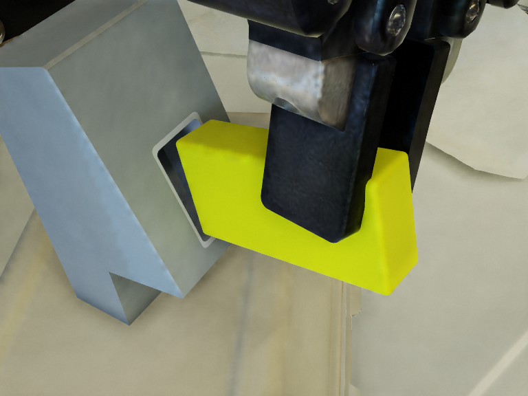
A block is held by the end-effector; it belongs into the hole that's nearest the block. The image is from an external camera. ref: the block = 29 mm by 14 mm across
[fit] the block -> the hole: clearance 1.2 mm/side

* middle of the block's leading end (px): (206, 177)
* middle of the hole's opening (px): (200, 181)
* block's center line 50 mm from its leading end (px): (364, 217)
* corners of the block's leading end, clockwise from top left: (172, 141), (210, 117), (235, 208), (202, 235)
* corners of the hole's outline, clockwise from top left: (155, 153), (196, 116), (239, 206), (204, 243)
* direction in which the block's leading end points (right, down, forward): [-0.75, -0.20, 0.63]
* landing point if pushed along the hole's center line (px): (200, 176)

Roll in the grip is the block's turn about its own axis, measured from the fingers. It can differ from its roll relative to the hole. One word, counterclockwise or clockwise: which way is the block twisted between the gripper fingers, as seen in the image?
counterclockwise

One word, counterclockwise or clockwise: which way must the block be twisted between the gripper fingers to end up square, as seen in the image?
clockwise

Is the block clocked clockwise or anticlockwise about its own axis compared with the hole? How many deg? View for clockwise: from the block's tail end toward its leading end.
clockwise, 9°

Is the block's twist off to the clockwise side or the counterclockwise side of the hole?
clockwise

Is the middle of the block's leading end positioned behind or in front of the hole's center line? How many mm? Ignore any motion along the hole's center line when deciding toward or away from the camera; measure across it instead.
in front, 0.4 mm

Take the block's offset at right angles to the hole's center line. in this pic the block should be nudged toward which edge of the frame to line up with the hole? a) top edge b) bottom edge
b

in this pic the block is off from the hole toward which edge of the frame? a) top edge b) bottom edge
a

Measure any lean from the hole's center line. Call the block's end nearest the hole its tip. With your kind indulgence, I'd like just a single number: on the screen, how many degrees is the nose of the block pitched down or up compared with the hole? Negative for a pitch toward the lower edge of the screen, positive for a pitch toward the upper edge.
+3°

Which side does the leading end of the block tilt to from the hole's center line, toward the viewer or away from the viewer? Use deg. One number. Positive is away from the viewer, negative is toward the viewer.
-1
